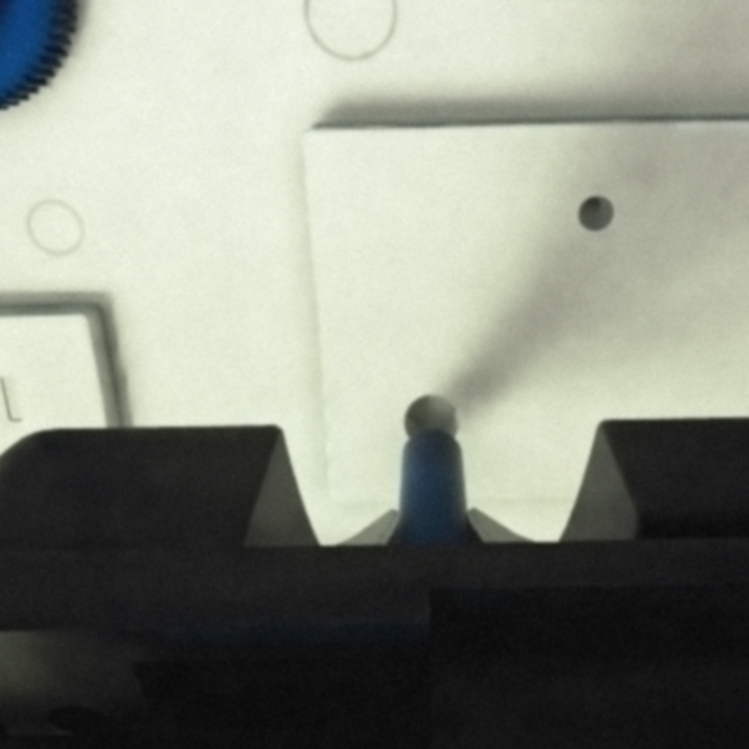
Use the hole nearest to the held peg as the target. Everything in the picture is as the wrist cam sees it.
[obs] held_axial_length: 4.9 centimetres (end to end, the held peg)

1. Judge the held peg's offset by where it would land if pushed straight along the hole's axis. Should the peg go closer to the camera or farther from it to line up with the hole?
Closer

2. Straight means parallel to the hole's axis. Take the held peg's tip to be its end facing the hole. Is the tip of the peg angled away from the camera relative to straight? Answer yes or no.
no

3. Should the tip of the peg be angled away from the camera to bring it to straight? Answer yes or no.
yes
